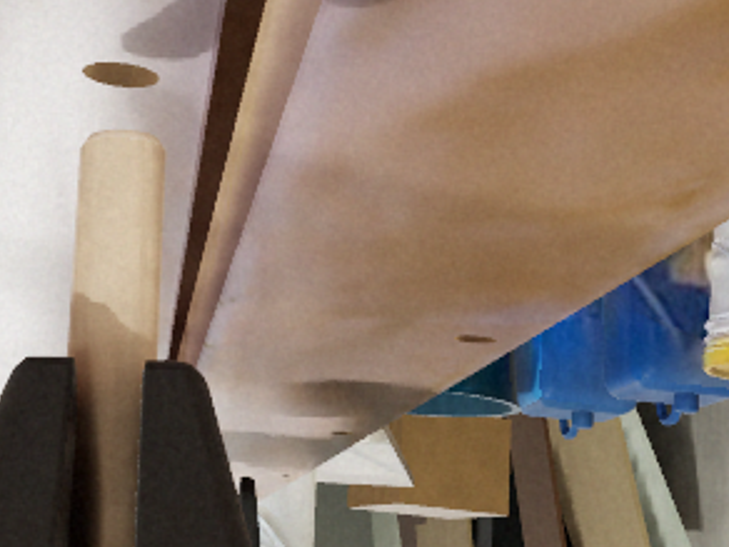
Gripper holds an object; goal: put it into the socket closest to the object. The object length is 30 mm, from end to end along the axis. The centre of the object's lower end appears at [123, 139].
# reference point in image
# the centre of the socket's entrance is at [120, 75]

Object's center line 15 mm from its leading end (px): [111, 370]
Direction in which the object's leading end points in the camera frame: [0.02, -0.93, 0.36]
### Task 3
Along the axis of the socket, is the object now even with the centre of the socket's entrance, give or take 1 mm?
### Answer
No
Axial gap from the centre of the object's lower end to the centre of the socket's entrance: 5.4 mm
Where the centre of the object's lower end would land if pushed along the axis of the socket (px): [132, 62]
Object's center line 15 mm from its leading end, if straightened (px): [96, 369]
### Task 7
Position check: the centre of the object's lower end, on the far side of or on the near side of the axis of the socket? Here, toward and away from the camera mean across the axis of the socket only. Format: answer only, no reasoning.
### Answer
Near side
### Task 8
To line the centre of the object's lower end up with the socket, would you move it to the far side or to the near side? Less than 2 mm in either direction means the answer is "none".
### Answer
Far side
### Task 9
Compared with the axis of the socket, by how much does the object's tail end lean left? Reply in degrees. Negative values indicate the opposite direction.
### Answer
-4
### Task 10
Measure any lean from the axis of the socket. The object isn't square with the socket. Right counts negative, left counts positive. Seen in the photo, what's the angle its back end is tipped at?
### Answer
-4°
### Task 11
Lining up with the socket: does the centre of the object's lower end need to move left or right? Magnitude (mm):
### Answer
0.7 mm left
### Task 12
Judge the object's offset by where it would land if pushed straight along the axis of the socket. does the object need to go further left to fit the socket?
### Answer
yes
